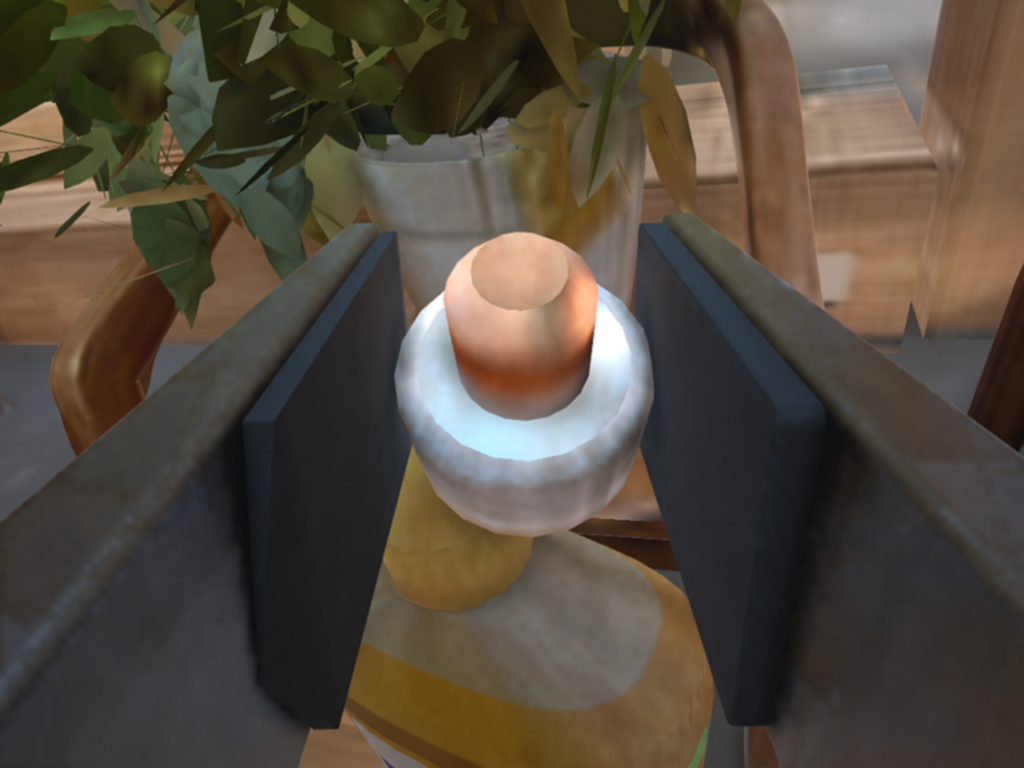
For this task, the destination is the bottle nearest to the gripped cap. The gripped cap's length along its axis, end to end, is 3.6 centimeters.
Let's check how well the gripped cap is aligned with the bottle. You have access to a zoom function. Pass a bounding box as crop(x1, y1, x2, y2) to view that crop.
crop(250, 150, 810, 710)
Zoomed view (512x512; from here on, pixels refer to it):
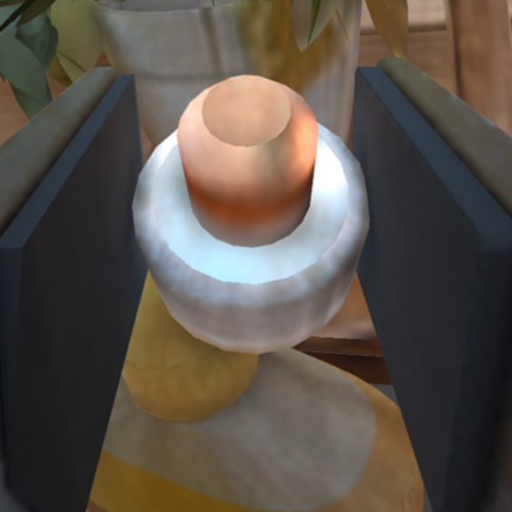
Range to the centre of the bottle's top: 11.0 cm
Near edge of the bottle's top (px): (184, 362)
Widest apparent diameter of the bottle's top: 147 px
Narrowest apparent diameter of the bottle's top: 103 px
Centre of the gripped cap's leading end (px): (253, 254)
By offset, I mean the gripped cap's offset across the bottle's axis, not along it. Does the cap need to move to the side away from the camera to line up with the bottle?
Yes
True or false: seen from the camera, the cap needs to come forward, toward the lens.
False
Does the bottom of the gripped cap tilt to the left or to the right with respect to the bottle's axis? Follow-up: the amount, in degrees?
Left, 2°
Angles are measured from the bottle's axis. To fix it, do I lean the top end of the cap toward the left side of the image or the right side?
Left side
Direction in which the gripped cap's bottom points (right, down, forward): [0.04, 0.47, 0.88]
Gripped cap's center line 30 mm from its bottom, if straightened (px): (214, 80)
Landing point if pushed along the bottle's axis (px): (264, 305)
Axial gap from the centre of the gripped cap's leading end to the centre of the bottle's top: 12 mm
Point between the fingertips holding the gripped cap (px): (249, 163)
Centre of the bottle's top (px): (172, 306)
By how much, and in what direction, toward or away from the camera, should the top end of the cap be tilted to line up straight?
24° away from the camera
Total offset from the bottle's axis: 16 mm
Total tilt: 24°
